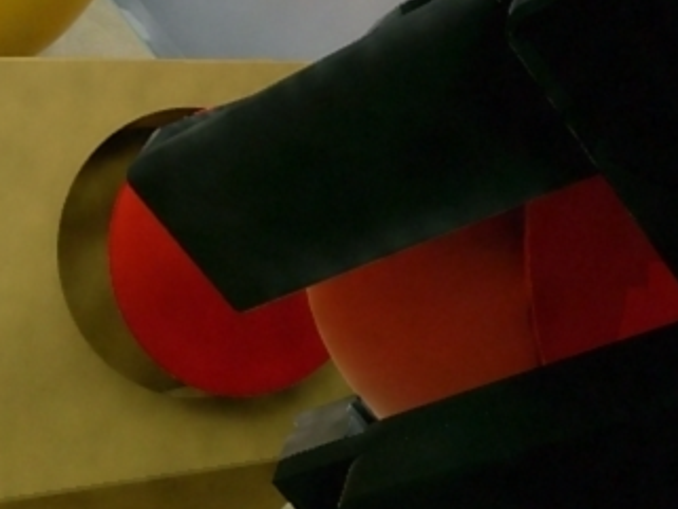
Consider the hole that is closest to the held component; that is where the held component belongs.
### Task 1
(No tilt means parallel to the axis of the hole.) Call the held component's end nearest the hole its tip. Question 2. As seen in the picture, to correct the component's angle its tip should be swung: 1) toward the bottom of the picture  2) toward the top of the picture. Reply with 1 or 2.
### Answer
1
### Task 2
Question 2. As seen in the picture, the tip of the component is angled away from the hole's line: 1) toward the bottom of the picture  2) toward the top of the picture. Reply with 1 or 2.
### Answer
2
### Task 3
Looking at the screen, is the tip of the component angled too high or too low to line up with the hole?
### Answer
Too high
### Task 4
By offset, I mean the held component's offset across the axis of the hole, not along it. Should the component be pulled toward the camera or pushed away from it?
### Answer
pulled
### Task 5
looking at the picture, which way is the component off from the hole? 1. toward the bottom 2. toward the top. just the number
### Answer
1
